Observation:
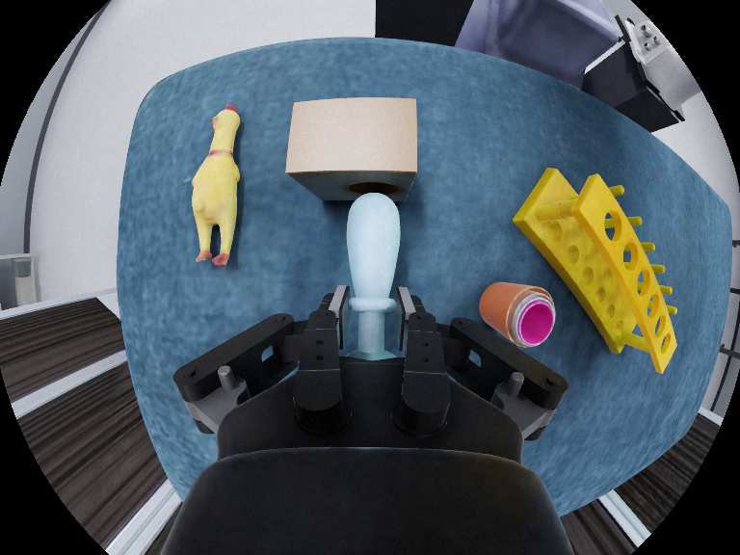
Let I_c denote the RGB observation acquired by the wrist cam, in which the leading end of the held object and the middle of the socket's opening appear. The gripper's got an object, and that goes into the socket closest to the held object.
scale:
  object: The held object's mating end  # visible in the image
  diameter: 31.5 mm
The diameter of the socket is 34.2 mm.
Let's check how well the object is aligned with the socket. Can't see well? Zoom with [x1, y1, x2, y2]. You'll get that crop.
[250, 150, 520, 420]
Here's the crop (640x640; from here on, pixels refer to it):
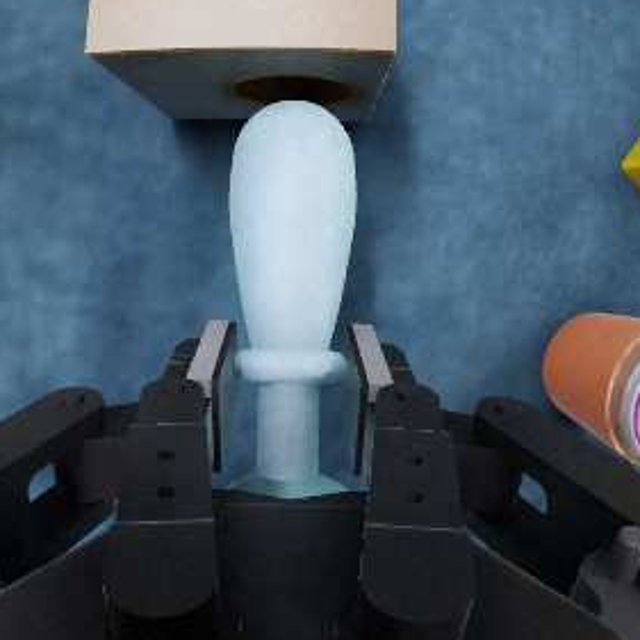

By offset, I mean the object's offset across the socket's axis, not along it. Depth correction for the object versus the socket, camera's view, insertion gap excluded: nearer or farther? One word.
farther

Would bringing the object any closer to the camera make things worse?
Yes

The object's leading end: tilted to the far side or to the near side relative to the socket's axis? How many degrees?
11.8° to the far side

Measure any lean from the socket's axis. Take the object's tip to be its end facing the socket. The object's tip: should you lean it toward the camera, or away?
toward

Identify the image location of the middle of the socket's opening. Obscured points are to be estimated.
(293, 91)

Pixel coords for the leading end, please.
(294, 105)

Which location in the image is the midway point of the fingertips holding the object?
(289, 368)

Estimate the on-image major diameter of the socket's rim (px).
123

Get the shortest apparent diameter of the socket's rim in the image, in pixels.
29

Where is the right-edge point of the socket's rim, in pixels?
(354, 94)

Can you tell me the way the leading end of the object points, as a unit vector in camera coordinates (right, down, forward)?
[0.02, -0.99, 0.11]

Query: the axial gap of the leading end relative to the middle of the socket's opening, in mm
7

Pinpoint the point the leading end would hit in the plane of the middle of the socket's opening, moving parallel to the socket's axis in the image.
(295, 81)
